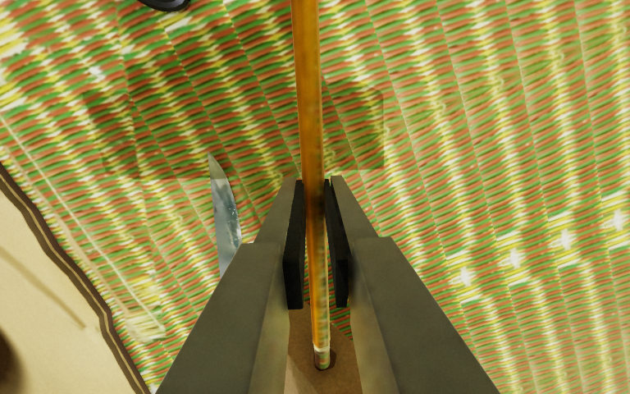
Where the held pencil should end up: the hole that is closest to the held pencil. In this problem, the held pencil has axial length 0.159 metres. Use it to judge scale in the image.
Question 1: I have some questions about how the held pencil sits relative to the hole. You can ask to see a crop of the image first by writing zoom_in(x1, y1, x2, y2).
zoom_in(280, 274, 400, 394)
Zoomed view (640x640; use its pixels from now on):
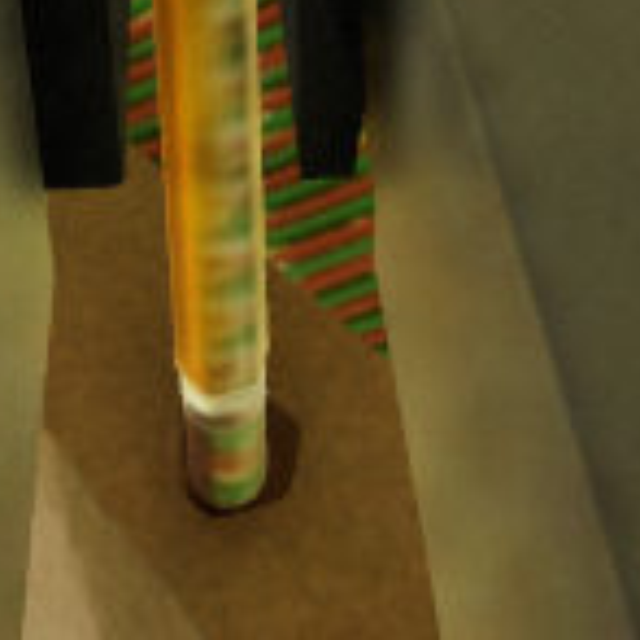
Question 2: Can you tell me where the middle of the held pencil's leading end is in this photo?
(228, 475)
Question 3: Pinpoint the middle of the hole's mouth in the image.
(231, 447)
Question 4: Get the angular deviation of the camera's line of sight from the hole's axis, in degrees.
42°
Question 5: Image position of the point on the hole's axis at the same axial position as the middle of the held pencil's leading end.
(231, 431)
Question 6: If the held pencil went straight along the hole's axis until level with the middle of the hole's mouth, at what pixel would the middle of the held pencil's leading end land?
(229, 492)
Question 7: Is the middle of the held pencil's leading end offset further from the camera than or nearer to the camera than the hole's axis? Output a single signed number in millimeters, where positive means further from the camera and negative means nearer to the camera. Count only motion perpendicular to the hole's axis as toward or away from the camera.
-4.3
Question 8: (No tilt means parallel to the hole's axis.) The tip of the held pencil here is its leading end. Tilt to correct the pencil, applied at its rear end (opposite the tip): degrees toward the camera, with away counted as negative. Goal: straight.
-6°
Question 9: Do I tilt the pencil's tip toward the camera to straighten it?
Yes.
